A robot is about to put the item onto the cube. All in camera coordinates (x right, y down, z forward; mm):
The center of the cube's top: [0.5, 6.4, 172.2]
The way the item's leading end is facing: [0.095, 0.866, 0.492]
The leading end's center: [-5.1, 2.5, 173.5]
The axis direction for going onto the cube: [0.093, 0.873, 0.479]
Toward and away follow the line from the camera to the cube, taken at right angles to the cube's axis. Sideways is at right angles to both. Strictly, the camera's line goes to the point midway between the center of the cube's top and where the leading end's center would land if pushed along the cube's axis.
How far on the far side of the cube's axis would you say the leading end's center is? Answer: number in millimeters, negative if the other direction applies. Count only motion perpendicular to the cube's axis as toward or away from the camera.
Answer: 3.4
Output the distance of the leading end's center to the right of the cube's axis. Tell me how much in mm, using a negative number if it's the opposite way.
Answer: -5.1
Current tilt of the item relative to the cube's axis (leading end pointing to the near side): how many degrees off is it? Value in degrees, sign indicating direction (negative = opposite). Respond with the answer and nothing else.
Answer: -1
